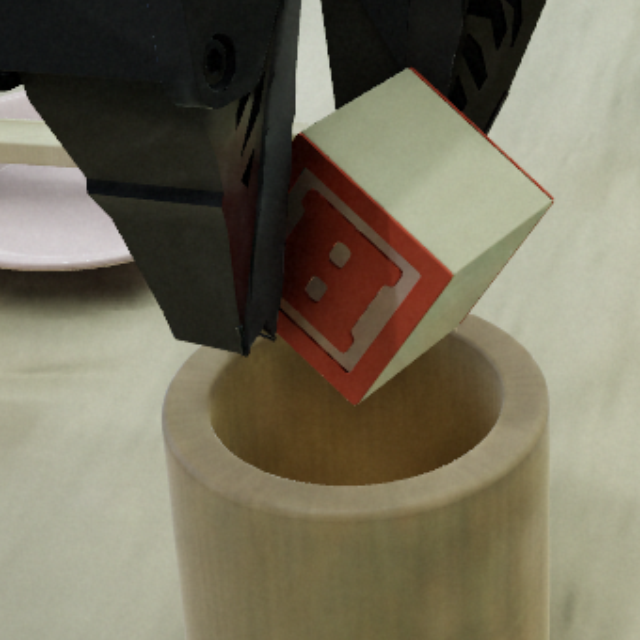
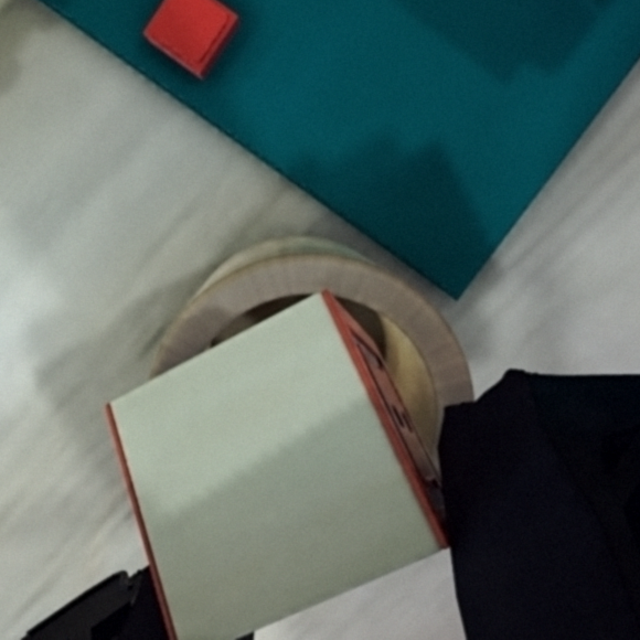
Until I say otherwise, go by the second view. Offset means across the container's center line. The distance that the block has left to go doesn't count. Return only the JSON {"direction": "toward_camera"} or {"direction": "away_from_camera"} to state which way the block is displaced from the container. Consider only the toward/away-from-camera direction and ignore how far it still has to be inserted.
{"direction": "away_from_camera"}

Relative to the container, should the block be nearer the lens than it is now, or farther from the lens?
Nearer

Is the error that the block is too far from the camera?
Yes

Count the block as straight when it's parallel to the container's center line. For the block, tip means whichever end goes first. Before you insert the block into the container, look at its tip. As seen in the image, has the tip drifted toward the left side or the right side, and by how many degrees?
The right side, 15 degrees

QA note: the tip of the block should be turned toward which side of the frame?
Left

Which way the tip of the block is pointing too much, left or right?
It points too much to the right.

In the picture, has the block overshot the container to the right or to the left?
It has overshot to the right.

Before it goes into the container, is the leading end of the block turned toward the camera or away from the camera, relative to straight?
away

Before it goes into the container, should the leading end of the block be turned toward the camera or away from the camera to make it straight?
toward
